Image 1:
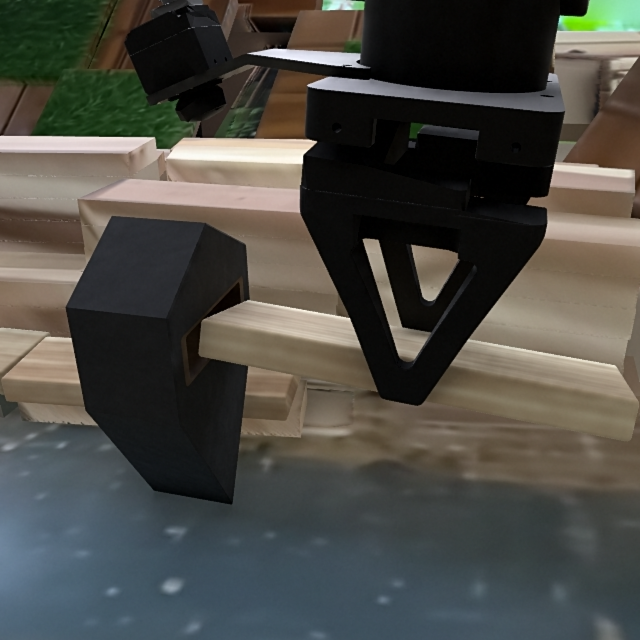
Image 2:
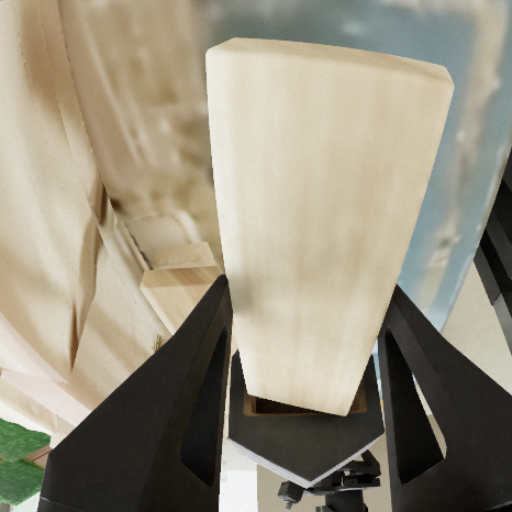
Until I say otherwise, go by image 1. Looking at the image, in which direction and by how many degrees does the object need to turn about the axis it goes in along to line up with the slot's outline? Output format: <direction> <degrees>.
counterclockwise 16

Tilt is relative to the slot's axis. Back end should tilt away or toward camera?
toward

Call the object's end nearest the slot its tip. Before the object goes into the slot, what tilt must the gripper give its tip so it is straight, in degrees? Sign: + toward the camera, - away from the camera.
-2°

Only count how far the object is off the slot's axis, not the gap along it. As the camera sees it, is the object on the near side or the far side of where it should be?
the far side

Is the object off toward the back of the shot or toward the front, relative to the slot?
Toward the back

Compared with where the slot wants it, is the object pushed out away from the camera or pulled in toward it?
Pushed out

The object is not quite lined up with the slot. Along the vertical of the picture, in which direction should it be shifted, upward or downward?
Downward

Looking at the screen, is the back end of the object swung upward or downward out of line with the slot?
downward

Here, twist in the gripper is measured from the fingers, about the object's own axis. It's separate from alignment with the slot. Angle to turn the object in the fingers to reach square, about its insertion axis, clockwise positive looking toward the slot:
-14°

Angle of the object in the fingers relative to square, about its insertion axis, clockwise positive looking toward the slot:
+14°
